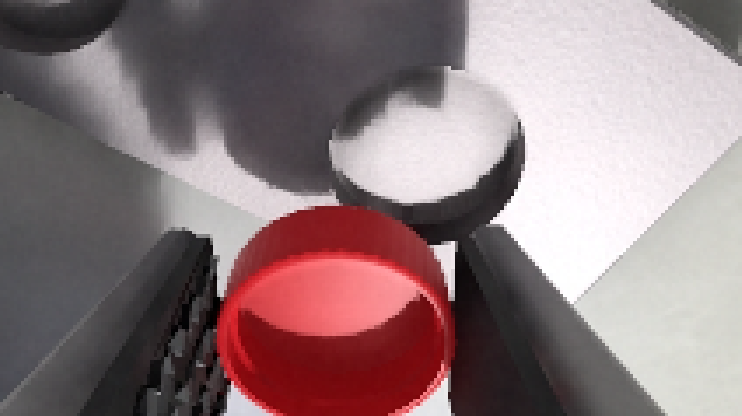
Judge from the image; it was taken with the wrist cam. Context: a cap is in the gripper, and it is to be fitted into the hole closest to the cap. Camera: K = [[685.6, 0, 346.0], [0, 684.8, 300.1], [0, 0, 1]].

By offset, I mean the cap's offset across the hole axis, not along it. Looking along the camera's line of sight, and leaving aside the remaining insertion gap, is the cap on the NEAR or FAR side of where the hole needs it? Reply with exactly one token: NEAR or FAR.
FAR

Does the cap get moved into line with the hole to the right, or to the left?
right

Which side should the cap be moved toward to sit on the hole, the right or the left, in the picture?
right
